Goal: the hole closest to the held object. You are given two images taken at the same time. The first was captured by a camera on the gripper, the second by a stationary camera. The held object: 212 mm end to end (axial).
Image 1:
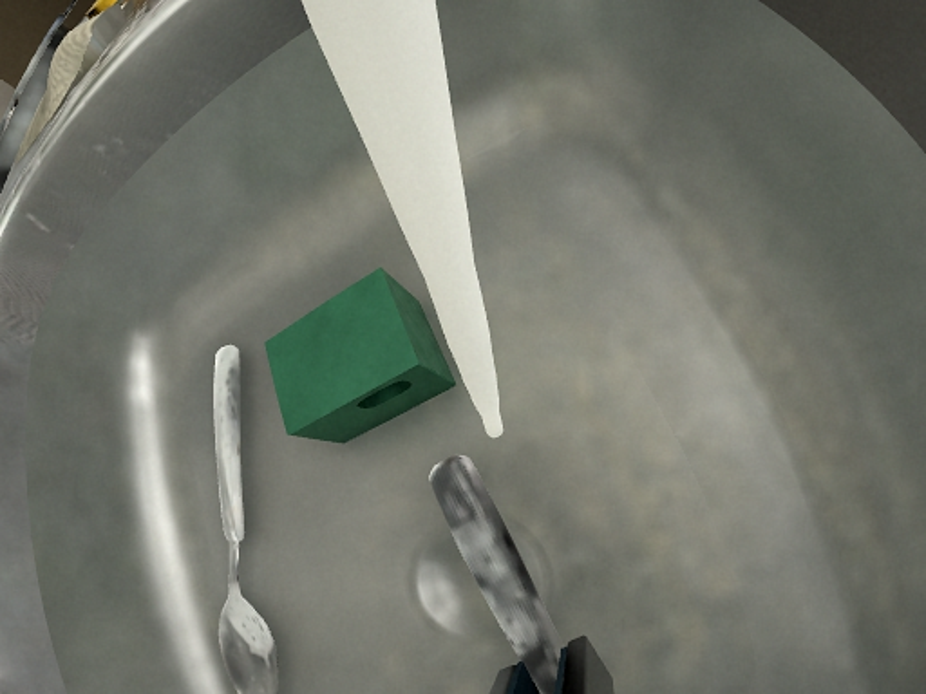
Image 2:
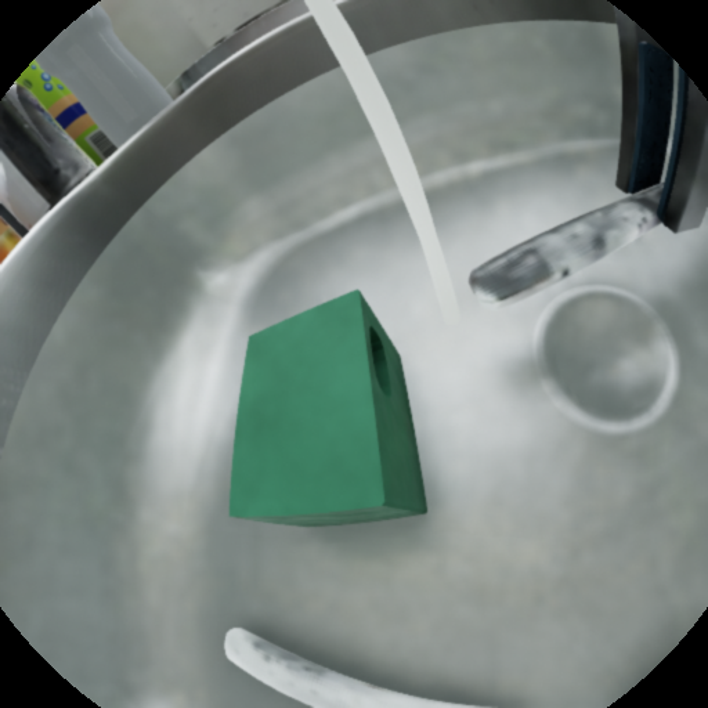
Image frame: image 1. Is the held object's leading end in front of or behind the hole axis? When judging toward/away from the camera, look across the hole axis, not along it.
In front

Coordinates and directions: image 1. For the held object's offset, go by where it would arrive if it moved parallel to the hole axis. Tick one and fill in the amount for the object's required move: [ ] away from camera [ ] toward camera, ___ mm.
Away from camera, 3.8 mm

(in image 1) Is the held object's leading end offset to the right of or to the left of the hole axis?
Right

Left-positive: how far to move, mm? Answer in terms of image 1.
11.2 mm

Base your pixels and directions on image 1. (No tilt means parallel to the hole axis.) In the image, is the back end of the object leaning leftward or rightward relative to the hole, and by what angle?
Rightward, 2°

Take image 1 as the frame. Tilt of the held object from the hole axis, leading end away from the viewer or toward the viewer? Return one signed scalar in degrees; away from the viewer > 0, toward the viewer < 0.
7

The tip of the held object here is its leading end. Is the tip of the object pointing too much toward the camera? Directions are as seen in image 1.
No
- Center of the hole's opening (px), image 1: [384, 395]
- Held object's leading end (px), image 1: [445, 461]
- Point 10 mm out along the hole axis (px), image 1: [394, 420]
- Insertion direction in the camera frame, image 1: [-0.39, -0.84, 0.38]
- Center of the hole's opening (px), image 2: [380, 361]
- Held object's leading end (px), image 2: [474, 293]
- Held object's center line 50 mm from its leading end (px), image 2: [607, 228]
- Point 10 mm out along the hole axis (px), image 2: [415, 349]
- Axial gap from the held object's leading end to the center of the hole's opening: 30.7 mm
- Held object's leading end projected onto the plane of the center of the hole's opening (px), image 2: [375, 328]
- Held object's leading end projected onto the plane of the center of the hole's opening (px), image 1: [412, 380]

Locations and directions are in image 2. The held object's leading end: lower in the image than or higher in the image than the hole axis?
Higher

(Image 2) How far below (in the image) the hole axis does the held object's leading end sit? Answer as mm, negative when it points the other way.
-9.0
